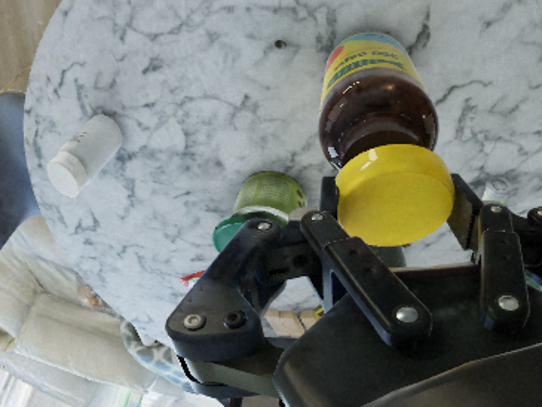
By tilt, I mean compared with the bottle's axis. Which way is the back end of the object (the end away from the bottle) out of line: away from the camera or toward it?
Away from the camera

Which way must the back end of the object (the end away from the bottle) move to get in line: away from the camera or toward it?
Toward it

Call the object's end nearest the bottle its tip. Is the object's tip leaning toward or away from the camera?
It's leaning toward the camera.

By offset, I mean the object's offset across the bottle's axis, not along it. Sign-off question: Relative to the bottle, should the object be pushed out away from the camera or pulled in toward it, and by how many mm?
Out away from the camera, 10 mm

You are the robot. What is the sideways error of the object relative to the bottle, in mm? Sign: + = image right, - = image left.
+2 mm

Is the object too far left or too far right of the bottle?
right

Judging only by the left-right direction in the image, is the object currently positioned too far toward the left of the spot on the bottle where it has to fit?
No
